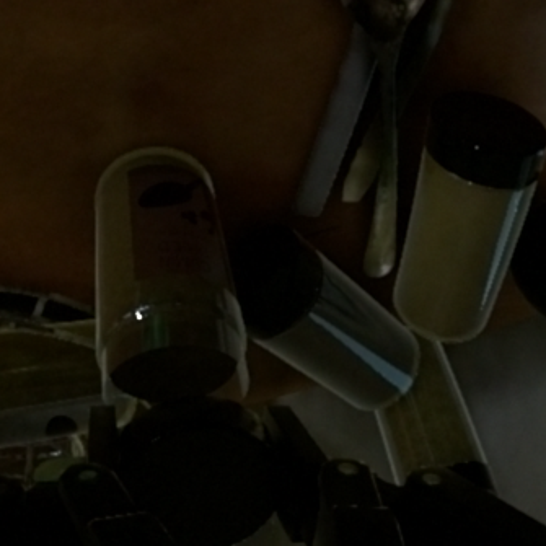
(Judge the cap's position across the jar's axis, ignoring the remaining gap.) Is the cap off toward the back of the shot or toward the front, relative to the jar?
Toward the back

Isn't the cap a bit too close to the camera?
No

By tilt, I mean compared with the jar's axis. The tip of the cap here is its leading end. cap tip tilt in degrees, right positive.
-2.6

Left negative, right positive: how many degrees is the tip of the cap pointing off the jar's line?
-2.6°

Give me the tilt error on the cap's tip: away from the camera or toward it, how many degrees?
Away from the camera, 22.2°

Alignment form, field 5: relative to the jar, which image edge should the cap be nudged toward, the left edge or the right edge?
Left edge

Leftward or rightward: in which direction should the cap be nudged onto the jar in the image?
Leftward

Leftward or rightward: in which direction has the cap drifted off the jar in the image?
Rightward
